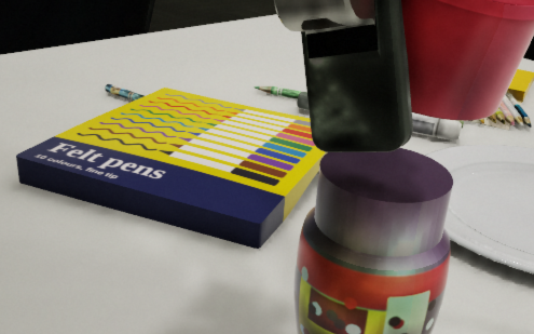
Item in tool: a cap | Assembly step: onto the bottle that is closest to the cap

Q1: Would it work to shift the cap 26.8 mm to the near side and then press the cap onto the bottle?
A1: Not yet. That move goes the wrong way. Tilt the cap's top 11° left and 5° to the far side, pivoting on its leading end. Shift the cap 26.8 mm to the far side. Then push it straight on.
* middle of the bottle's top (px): (386, 170)
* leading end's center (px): (403, 67)
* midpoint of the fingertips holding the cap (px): (406, 121)
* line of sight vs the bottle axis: 67°
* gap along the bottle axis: 39.7 mm
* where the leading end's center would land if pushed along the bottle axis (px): (380, 208)
